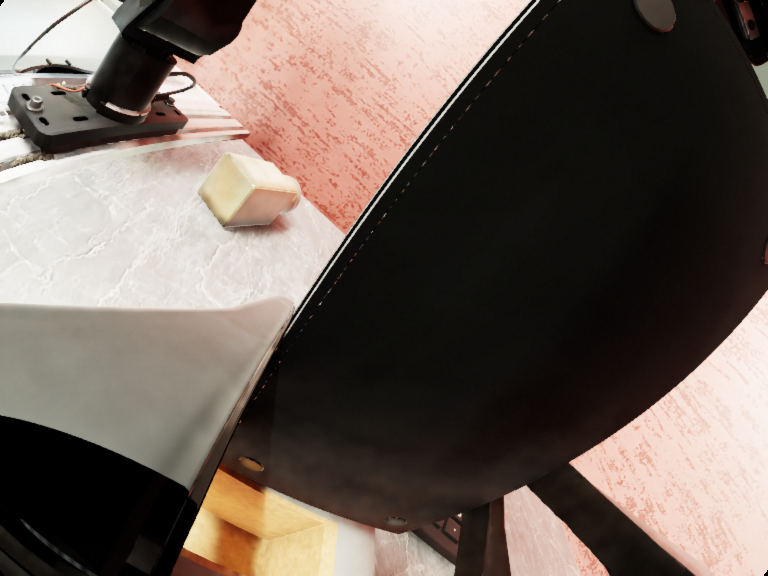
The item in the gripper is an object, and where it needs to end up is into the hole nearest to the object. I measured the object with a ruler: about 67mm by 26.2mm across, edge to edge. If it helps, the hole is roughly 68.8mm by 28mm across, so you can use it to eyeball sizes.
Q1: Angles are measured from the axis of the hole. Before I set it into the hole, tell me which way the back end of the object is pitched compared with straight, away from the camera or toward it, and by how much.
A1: Toward the camera by 14°

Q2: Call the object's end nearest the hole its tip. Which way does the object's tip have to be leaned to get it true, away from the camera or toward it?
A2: Toward

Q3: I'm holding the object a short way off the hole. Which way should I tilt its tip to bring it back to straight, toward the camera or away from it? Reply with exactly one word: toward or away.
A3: toward

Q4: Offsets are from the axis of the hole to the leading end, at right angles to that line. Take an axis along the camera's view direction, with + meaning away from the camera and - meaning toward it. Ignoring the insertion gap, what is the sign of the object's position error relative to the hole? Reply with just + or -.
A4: +

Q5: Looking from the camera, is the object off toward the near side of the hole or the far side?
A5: Far side

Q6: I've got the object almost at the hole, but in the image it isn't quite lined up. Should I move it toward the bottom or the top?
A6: bottom

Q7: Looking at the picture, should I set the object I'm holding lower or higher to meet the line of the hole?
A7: lower
